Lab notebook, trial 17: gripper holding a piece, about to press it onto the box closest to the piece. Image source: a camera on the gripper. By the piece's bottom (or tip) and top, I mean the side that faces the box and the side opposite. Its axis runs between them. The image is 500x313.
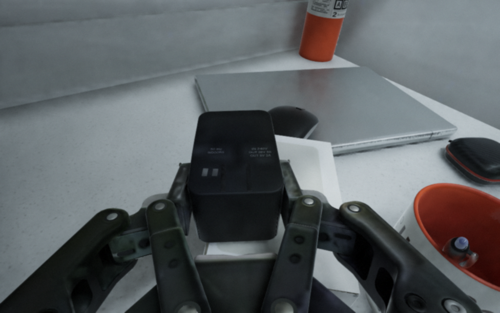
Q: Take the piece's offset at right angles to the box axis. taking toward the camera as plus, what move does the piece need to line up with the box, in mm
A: -11.4 mm

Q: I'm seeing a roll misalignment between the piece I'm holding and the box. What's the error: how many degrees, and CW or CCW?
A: 9° CCW

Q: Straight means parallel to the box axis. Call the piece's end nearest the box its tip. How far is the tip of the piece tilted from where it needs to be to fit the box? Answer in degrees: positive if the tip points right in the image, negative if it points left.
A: +5°

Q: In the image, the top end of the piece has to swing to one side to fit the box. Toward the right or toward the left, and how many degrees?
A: Toward the right, 5°

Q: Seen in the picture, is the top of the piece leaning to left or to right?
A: left

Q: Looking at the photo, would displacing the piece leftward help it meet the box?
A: No

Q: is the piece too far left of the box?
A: yes

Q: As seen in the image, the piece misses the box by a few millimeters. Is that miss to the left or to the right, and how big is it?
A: To the left, 29.2 mm
